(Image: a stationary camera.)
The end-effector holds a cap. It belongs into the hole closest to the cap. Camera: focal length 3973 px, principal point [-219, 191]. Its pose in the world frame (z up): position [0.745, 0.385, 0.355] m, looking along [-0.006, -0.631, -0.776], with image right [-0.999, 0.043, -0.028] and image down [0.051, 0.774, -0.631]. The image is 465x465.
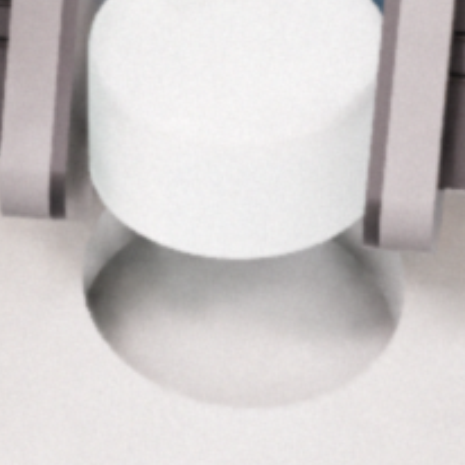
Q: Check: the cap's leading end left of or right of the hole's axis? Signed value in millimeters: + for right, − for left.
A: -1.8
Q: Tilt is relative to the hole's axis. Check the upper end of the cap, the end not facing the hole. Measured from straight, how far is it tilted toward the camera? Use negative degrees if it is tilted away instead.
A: -8°
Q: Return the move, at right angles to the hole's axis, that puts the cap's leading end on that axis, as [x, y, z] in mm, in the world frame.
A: [-0.6, 6.1, 0.0]
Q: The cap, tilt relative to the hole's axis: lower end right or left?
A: right
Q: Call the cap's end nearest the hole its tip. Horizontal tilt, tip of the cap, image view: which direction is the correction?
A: Left
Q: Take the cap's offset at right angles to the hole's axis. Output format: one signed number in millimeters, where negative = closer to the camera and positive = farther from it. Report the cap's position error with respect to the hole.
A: 5.9
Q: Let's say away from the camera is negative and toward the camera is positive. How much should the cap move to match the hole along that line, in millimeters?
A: +5.9 mm
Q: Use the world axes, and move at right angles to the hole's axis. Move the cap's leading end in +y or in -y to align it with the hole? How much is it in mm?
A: +y, 6.1 mm
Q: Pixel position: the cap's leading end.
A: [237, 158]
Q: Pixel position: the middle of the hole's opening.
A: [243, 278]
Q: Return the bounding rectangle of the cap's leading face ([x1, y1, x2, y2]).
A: [89, 62, 387, 259]
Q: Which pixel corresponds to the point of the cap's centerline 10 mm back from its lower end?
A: [238, 84]
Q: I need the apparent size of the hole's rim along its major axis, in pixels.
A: 324 px
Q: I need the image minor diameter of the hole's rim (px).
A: 252 px
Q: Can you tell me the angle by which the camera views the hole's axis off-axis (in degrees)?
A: 38°
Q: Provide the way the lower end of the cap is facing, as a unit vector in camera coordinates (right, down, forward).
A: [0.07, 0.74, 0.67]
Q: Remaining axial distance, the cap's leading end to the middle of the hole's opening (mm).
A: 12.2 mm
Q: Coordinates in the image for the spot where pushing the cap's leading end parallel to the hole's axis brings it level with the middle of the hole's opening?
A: [230, 232]
